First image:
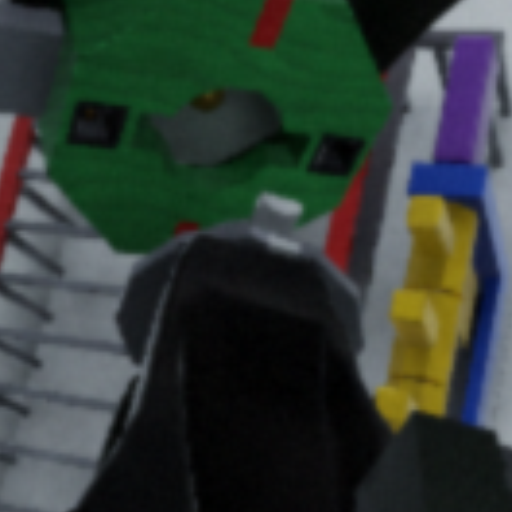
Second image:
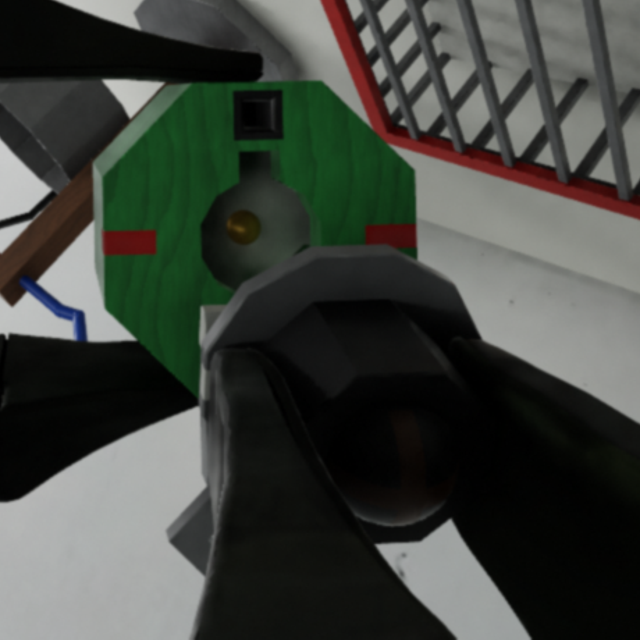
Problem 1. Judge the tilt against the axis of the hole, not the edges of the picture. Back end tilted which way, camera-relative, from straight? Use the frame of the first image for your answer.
Toward the camera.

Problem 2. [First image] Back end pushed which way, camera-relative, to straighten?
Away from the camera.

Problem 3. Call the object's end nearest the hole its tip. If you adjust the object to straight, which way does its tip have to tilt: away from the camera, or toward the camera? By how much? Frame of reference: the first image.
Toward the camera, 9 degrees

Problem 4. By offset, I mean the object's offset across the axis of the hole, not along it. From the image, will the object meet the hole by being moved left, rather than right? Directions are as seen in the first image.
No

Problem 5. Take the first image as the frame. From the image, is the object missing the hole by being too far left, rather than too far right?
Yes

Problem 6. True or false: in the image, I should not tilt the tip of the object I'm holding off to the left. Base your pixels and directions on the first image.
False

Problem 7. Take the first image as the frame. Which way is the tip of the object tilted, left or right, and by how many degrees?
Right, 16 degrees

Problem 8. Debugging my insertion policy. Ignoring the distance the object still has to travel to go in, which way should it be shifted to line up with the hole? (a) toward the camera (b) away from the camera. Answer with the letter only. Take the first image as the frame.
b

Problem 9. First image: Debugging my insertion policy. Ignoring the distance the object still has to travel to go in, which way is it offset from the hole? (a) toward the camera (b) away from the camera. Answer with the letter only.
a
